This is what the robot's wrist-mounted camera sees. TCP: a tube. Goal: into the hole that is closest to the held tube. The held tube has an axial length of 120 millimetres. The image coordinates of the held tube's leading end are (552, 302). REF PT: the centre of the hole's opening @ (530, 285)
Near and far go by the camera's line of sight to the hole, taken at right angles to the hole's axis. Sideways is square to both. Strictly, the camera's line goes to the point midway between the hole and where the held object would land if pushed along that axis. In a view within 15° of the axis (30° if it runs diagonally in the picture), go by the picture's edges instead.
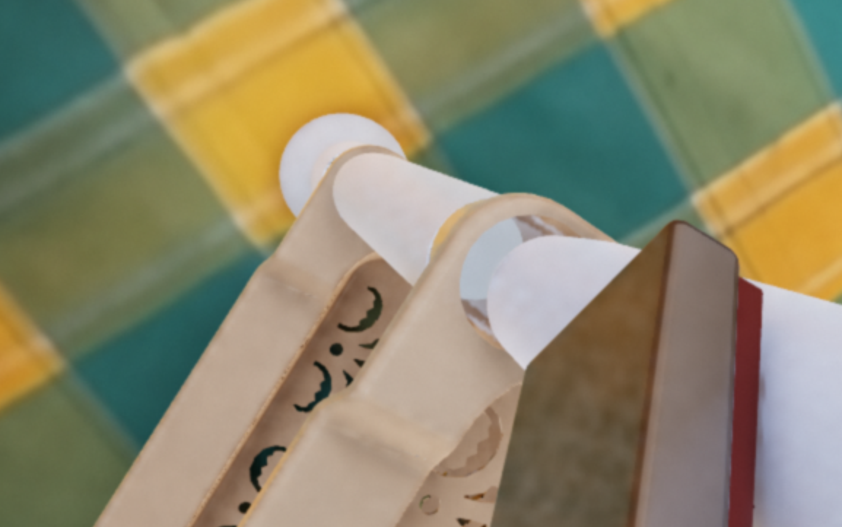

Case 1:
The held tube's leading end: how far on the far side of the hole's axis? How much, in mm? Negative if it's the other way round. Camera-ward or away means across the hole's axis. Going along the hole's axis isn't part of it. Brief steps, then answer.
Leading end at (552, 302), hole at (530, 285)
Gap along the axis ≈ 4.4 mm
Pushed straight in, it lands at (542, 296)
Its miss has a component of 15.7 px further from the camera
Scale that way ≈ 8.36 px/mm
Offset = 15.7 / 8.36 = 1.9 mm
Answer: 1.9
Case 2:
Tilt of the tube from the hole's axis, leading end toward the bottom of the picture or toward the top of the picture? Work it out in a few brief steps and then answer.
Leading end at (552, 302)
50 mm back along its center line: (720, 385)
If it were straight, that would be at (718, 404)
The difference has a component of 16.9 px toward the top of the picture
At about 12.63 px/mm, that's 16.9 / 12.63 = 1.3 mm
Its tail end leans asin(1.3 / 50) = 1° that way, so its leading end points toward the bottom of the picture
Answer: Down
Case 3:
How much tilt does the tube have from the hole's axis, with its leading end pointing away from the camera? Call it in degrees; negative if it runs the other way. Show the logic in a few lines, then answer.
Leading end at (552, 302)
50 mm back along its center line: (720, 385)
If it were straight, that would be at (718, 404)
The difference has a component of 8.4 px nearer to the camera
At about 11.34 px/mm, that's 8.4 / 11.34 = 0.7 mm
Its tail end leans asin(0.7 / 50) = 1° that way, so its leading end points further from the camera
Answer: 1
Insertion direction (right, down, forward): [-0.39, -0.23, 0.89]
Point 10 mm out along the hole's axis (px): (552, 299)
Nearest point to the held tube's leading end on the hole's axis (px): (539, 291)
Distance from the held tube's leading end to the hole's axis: 1.9 mm
